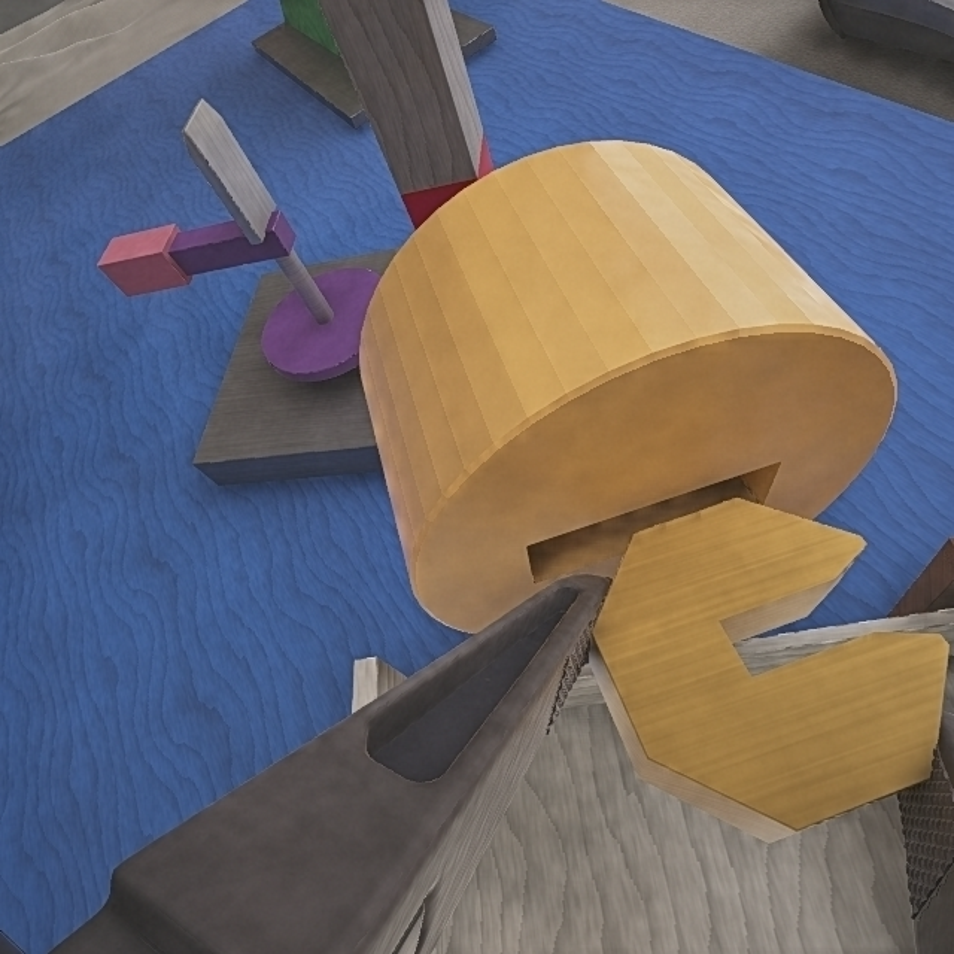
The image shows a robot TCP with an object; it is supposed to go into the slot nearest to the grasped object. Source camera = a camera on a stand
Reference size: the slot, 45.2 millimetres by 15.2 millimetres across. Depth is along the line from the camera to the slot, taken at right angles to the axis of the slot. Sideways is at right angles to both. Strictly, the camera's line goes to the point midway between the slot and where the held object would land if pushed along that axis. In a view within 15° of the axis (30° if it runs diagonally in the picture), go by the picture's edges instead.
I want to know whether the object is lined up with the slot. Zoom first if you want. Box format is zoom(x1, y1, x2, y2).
zoom(424, 340, 954, 870)
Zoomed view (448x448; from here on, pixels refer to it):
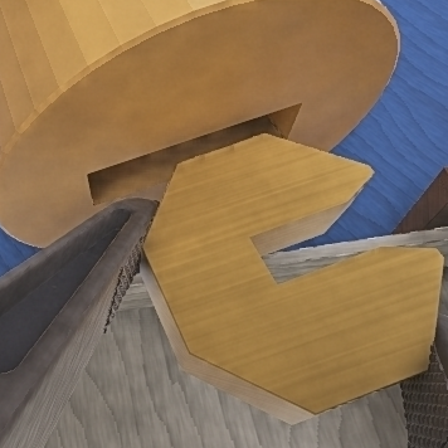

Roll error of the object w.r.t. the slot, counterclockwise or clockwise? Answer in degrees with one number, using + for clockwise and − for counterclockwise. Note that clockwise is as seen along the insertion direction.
2

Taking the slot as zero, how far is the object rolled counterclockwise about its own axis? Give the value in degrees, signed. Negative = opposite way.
-2

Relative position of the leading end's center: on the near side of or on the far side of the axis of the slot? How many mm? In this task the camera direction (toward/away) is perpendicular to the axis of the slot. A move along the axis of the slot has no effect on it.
near side, 0.8 mm

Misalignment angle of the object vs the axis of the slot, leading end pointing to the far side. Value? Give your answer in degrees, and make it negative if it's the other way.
0

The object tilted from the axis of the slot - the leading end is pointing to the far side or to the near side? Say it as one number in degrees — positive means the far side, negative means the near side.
0

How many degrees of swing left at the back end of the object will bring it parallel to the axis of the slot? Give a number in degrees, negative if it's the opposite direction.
2

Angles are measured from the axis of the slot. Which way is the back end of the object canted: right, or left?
It's canted right.
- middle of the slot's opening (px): [192, 156]
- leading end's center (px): [216, 165]
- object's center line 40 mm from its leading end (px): [340, 372]
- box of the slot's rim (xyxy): [86, 102, 302, 206]
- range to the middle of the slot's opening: 11.4 cm
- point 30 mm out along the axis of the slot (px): [266, 296]
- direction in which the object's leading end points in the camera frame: [-0.30, -0.75, 0.59]
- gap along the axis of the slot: 4.4 mm
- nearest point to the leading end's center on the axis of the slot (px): [201, 174]
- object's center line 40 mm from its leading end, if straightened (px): [332, 375]
